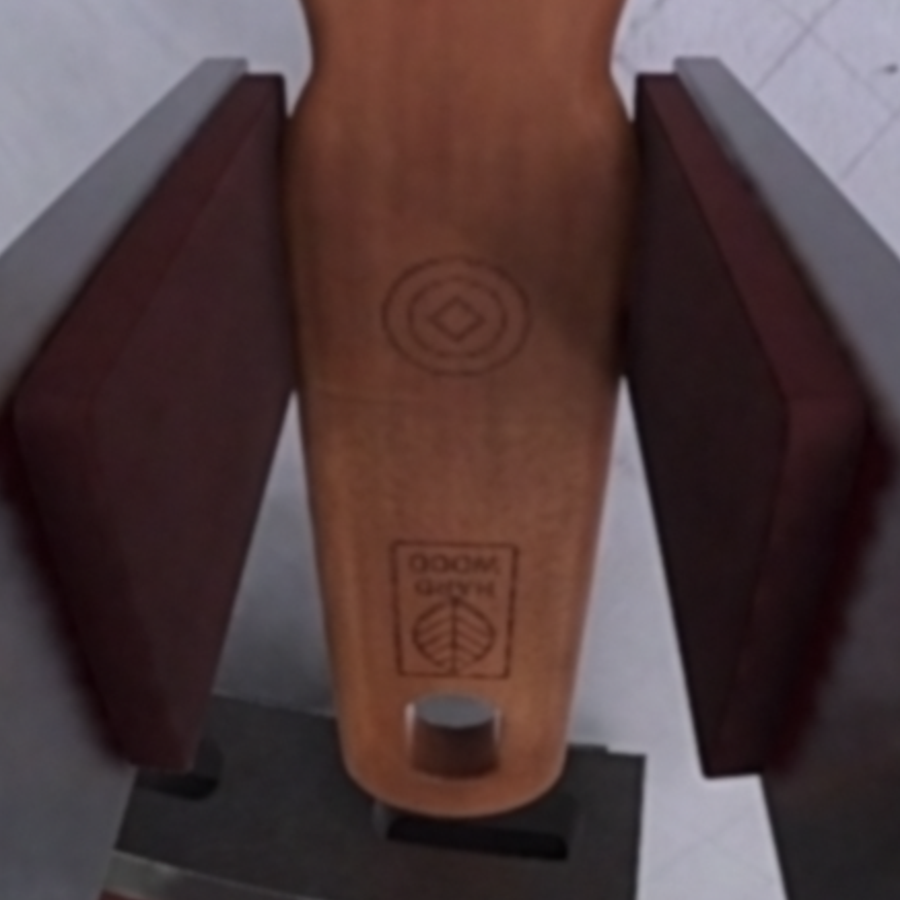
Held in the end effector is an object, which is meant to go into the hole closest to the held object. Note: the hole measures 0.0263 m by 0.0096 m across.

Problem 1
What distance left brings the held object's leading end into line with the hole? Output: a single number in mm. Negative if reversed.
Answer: -3.3
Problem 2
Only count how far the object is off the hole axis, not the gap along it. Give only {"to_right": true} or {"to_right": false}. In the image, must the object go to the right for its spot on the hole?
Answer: {"to_right": true}
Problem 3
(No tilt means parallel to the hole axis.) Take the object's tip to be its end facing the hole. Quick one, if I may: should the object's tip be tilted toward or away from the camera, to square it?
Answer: Away
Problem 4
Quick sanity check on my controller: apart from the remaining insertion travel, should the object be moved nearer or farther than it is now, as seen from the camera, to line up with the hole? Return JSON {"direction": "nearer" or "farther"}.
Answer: {"direction": "nearer"}
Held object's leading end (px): (453, 794)
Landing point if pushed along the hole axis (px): (453, 801)
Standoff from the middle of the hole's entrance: 3.2 mm
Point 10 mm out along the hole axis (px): (480, 796)
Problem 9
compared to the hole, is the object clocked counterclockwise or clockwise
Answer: counterclockwise
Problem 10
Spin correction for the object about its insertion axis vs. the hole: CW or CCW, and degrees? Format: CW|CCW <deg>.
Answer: CW 6
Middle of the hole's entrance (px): (478, 818)
